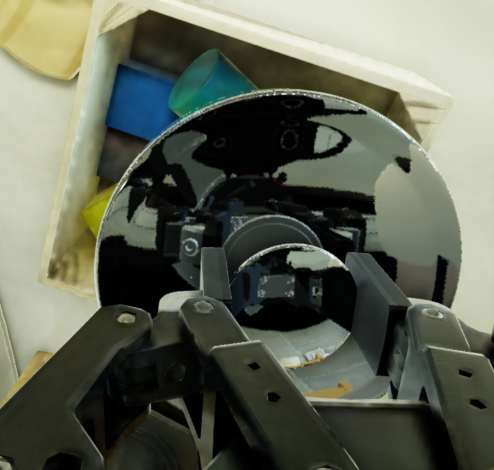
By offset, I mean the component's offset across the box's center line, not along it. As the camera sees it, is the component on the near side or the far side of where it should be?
the far side
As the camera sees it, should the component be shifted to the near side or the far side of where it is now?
the near side
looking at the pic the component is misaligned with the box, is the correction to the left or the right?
to the left
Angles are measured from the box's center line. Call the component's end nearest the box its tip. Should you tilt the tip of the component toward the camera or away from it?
toward
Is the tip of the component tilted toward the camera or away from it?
away
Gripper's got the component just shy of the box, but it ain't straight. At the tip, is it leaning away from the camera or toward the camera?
Away
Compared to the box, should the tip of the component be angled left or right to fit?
Right.
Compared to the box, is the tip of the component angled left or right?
Left.
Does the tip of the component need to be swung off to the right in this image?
Yes.
